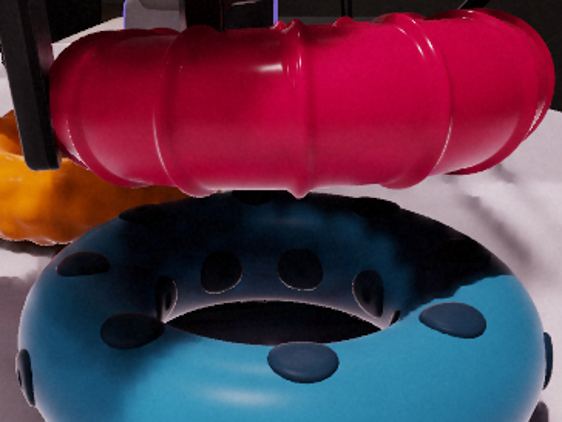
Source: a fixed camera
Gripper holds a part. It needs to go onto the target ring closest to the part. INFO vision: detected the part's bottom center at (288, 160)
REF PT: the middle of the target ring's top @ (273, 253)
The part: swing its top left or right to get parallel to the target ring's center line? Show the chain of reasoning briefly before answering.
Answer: Bottom at (288, 160)
20 mm back along its center line: (286, 59)
If it were straight, that would be at (290, 60)
The difference has a component of 4.3 px left
At about 5.24 px/mm, that's 4.3 / 5.24 = 0.8 mm
Its top leans asin(0.8 / 20) = 2° that way, so its bottom points right
Answer: right
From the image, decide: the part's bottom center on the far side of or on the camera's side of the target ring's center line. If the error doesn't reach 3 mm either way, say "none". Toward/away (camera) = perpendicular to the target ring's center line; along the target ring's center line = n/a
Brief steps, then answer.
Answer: Bottom at (288, 160), target ring at (273, 253)
Gap along the axis ≈ 11.3 mm
Pushed straight on, it lands at (287, 213)
Its miss has a component of 39.8 px away from the camera
Scale that way ≈ 1.96 px/mm
Offset = 39.8 / 1.96 = 20.3 mm
Answer: far side
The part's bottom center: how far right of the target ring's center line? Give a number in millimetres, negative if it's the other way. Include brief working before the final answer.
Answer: Bottom at (288, 160), target ring at (273, 253)
Gap along the axis ≈ 11.3 mm
Pushed straight on, it lands at (287, 213)
Its miss has a component of 12.9 px right
Scale that way ≈ 5.19 px/mm
Offset = 12.9 / 5.19 = 2.5 mm
Answer: 2.5
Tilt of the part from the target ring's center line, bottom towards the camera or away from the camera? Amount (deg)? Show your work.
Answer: If it were straight, the part would be seen about 73° from end-on
It's seen about 80° from end-on
Its top leans 80 - 73 = 7° away from the camera, so its bottom points towards the camera
Answer: 7° towards
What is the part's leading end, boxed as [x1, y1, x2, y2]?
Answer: [93, 132, 503, 204]
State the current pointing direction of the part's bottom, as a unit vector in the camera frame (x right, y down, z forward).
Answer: [0.06, 0.97, 0.24]
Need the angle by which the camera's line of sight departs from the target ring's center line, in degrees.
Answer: 66
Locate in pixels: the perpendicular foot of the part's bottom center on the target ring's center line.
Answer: (274, 194)
